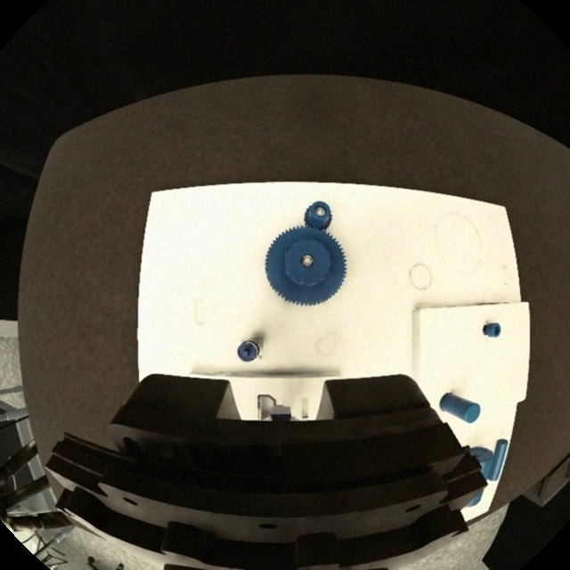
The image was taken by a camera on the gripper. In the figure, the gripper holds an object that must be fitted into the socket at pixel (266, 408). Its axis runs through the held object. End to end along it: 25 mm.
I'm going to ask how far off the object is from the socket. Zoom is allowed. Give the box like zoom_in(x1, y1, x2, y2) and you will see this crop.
zoom_in(220, 360, 320, 460)
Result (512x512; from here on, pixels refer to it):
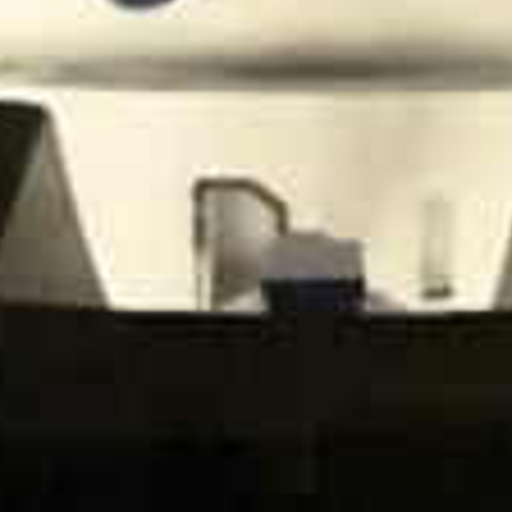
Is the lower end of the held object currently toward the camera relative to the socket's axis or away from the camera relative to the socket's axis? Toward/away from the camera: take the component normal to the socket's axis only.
toward
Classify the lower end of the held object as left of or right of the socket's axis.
right
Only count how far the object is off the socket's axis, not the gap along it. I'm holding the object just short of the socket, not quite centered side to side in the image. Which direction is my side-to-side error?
Rightward.
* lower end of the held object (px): (316, 289)
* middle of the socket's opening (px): (241, 248)
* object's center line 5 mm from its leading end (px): (315, 302)
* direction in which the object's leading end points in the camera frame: [-0.01, 0.17, 0.99]
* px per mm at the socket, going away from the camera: 6.2
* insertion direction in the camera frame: [0.00, 0.14, 0.99]
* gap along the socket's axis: 17.6 mm
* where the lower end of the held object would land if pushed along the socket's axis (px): (318, 247)
